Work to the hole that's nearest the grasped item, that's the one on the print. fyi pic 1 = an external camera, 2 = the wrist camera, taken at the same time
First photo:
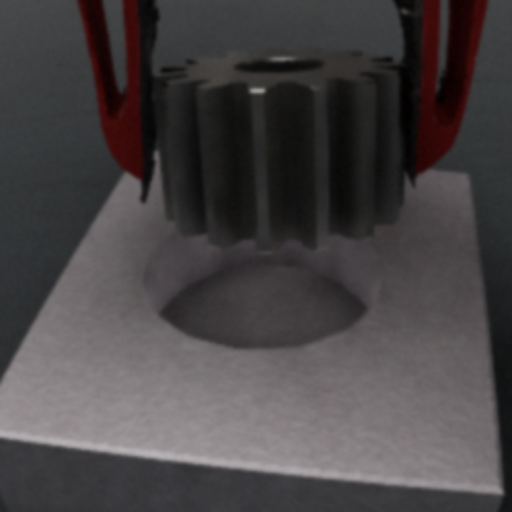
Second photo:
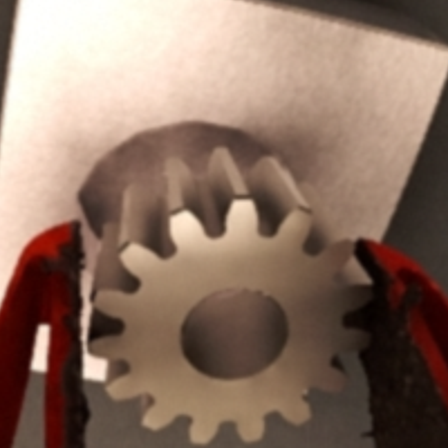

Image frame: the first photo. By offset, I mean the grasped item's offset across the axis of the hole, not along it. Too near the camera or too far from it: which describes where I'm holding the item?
Too far from it.
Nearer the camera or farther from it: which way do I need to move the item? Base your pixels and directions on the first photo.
Nearer the camera.
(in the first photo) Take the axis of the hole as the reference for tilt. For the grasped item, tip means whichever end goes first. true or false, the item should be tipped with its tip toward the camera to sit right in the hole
false
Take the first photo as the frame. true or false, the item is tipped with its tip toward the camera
true
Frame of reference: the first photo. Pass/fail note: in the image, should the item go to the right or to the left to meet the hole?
To the left
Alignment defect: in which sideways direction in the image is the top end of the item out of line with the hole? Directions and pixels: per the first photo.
Left
